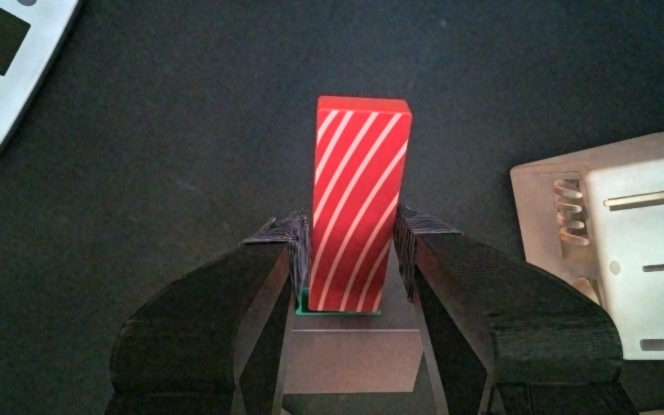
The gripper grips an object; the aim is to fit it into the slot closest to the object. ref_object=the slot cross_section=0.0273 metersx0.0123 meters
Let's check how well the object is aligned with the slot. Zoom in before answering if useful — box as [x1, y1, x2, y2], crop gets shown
[110, 0, 460, 350]
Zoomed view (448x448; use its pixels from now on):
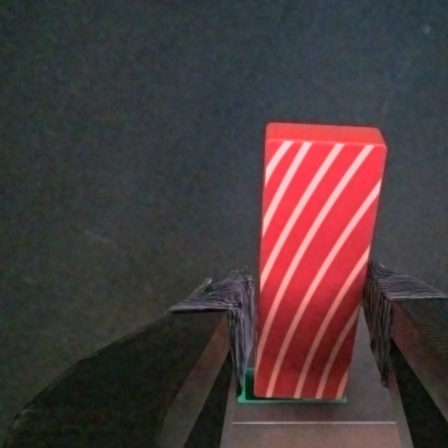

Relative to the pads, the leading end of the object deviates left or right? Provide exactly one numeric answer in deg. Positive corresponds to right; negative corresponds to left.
-5

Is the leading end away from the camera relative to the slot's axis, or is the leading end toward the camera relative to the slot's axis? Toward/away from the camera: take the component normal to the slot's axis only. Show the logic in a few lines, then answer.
Leading end at [298, 386], slot at [291, 384]
Gap along the axis ≈ 5.0 mm
Pushed straight in, it lands at [297, 398]
Its miss has a component of 12.9 px toward the camera
Scale that way ≈ 2.49 px/mm
Offset = 12.9 / 2.49 = 5.2 mm
=> toward

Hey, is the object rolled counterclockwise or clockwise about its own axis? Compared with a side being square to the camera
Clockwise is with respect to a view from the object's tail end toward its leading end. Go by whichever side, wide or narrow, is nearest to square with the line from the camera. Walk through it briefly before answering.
Across its leading end, its midline runs from [254, 384] to [343, 387]
Square to the camera, that would run from [254, 380] to [343, 391]
So it's rolled about 7° counterclockwise
=> counterclockwise

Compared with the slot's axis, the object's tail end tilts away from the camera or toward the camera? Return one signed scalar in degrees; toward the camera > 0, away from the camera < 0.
0

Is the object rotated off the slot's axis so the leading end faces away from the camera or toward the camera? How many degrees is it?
0°
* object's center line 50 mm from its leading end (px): [314, 234]
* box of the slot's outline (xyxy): [245, 370, 339, 400]
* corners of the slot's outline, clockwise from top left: [245, 370], [334, 370], [339, 400], [245, 400]
